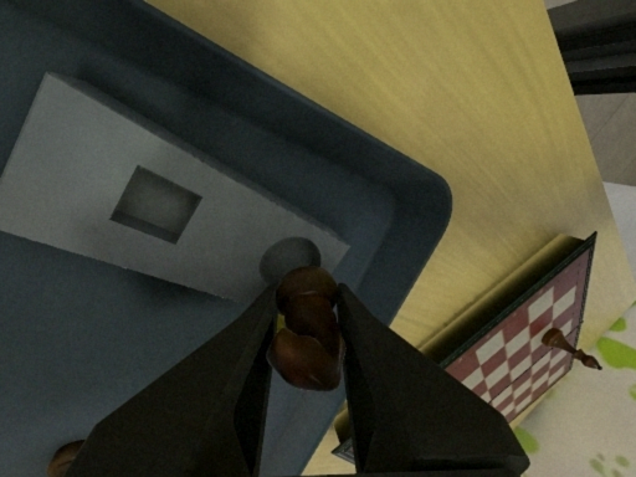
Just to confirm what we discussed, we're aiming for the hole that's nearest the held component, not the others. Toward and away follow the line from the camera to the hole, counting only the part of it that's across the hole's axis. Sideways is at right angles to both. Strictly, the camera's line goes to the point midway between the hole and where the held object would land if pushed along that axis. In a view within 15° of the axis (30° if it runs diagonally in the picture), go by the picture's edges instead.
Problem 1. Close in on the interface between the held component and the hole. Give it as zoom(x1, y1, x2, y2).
zoom(150, 150, 400, 400)
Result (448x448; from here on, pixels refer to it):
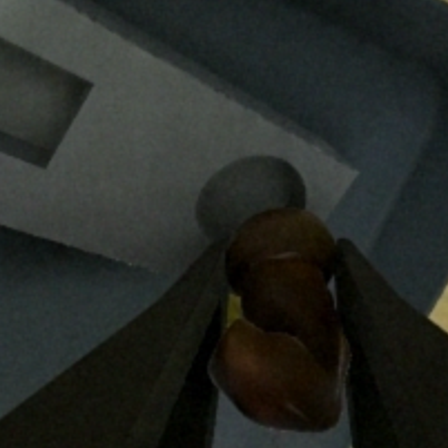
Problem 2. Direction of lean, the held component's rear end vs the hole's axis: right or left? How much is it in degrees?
left, 13°
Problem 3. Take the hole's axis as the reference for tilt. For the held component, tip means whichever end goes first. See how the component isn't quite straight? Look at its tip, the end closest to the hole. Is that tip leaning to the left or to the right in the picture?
Right
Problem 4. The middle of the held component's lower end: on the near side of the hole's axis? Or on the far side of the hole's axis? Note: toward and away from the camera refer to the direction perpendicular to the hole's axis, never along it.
far side
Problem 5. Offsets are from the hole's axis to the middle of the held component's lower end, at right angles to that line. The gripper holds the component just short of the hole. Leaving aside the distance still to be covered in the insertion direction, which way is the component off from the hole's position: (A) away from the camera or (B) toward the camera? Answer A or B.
A
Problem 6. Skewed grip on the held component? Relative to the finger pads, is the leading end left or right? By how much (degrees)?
left, 8°
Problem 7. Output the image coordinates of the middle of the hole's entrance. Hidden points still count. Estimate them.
(253, 207)
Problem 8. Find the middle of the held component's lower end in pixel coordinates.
(279, 249)
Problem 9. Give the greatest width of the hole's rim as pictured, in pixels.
116 px
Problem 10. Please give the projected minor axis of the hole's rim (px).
94 px
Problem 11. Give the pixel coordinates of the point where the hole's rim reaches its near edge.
(227, 163)
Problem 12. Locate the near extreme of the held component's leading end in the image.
(257, 210)
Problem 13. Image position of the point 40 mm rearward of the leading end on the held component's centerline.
(305, 392)
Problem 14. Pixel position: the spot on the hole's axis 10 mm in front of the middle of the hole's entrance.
(264, 227)
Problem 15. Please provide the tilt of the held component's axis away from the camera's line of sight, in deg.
42°
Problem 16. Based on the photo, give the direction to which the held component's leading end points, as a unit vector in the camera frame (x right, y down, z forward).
[-0.16, -0.50, 0.85]
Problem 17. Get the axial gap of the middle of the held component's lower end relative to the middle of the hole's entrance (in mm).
10.5 mm
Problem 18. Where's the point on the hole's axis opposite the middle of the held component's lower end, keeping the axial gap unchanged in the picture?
(265, 228)
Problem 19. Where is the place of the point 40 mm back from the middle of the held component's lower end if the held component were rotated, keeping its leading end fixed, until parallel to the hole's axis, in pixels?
(350, 371)
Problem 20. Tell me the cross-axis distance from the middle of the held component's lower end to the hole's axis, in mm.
8.4 mm
